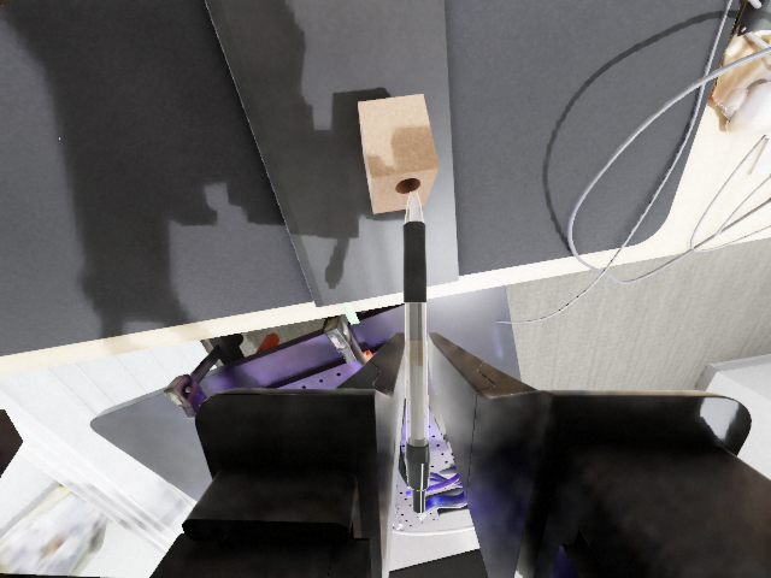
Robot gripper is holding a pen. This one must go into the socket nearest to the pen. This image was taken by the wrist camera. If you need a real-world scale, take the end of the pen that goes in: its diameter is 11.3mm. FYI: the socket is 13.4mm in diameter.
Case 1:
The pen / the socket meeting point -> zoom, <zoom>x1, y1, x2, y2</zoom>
<zoom>360, 130, 490, 260</zoom>
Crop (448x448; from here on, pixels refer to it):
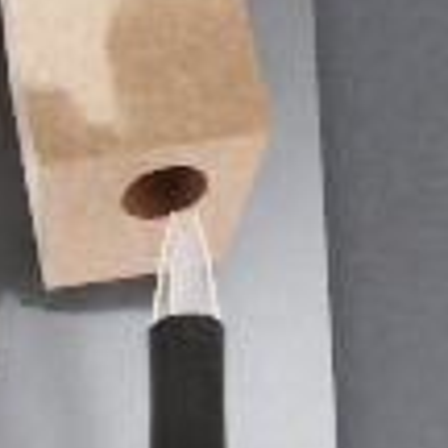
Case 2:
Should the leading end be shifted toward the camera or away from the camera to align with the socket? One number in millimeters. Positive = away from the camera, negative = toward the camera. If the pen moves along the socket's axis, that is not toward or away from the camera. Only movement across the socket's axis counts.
3.8
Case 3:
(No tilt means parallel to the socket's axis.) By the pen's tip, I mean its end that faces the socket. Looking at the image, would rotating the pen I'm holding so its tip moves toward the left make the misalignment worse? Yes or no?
No
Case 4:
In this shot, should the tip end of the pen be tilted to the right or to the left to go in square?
It should be tilted to the left.
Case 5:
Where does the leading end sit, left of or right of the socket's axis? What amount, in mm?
2.2 mm right
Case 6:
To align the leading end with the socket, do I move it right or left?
Left
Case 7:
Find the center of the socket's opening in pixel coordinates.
(164, 193)
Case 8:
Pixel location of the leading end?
(184, 214)
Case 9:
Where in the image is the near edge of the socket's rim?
(158, 168)
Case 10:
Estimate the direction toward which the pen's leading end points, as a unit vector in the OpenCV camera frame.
[0.00, -0.99, 0.12]
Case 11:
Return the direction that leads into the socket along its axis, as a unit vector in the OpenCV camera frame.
[-0.17, -0.98, 0.14]
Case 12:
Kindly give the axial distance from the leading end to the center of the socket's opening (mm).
6.2
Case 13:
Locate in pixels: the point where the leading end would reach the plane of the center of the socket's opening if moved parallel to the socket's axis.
(176, 175)
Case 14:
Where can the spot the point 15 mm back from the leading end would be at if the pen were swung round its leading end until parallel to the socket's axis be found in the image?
(203, 311)
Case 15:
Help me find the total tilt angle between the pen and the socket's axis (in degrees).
9.6
